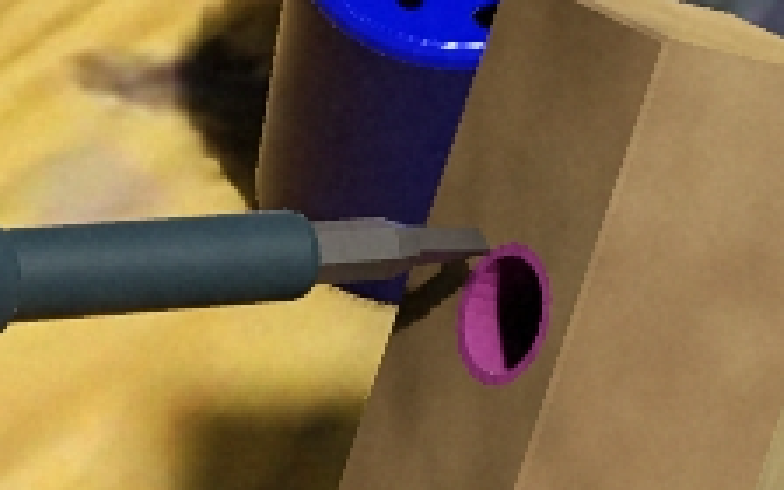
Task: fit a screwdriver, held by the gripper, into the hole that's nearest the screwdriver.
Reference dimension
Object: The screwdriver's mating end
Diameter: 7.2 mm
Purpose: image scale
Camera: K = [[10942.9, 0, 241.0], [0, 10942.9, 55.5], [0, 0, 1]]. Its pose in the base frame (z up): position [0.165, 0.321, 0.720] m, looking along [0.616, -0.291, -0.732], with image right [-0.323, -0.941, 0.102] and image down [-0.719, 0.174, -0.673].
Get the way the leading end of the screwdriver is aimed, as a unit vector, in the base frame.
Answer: [0.10, -0.96, -0.27]
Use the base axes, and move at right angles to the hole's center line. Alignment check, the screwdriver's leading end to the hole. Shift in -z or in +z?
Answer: -z
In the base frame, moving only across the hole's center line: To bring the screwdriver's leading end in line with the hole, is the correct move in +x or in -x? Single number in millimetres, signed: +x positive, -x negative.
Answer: -4.7
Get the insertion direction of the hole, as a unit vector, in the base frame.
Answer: [0.00, -0.87, -0.48]
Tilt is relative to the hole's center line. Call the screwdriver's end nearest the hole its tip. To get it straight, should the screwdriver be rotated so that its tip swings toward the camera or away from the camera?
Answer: Away from the camera
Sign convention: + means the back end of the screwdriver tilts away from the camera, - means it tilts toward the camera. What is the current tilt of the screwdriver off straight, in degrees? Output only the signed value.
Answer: +4
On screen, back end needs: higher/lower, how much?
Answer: Higher, 14°
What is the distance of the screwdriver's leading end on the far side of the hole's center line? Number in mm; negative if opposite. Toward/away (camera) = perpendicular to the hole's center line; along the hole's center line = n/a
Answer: 1.6
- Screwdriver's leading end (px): (484, 240)
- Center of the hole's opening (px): (503, 314)
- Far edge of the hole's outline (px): (466, 306)
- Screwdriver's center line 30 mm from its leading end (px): (164, 264)
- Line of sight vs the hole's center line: 51°
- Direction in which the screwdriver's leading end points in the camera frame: [0.84, -0.05, 0.54]
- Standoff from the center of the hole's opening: 2.1 mm
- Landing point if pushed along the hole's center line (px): (505, 245)
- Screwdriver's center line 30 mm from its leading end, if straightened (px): (189, 177)
